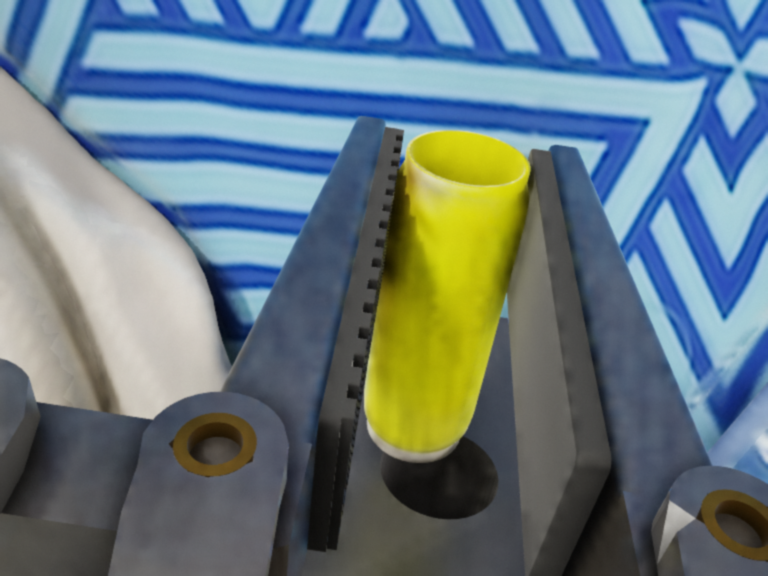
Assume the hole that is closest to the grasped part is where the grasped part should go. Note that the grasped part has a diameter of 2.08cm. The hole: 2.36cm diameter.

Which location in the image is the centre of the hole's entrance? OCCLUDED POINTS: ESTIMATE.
[439, 470]

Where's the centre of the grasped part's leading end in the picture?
[413, 425]

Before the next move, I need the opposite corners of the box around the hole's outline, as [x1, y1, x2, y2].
[380, 428, 498, 519]

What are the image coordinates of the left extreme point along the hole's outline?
[381, 456]

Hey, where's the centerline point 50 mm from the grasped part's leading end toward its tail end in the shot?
[459, 200]

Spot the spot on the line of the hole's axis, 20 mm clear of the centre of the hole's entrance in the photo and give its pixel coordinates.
[457, 394]

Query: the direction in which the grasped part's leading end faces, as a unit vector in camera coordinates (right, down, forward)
[-0.11, 0.80, 0.59]

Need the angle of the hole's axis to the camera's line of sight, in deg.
44°

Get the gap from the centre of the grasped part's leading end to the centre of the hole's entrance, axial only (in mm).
9.6 mm

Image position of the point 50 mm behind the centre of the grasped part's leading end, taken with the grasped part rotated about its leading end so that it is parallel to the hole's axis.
[461, 190]

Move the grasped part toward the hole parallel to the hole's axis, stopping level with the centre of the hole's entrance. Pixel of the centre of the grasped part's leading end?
[406, 460]

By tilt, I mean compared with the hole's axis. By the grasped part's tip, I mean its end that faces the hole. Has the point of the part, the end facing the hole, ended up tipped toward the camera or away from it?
Away from it

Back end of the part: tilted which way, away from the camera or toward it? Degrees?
Toward the camera, 4°

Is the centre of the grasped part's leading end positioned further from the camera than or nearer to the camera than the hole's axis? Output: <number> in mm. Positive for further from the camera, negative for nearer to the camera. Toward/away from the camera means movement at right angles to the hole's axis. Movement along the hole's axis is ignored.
0.5
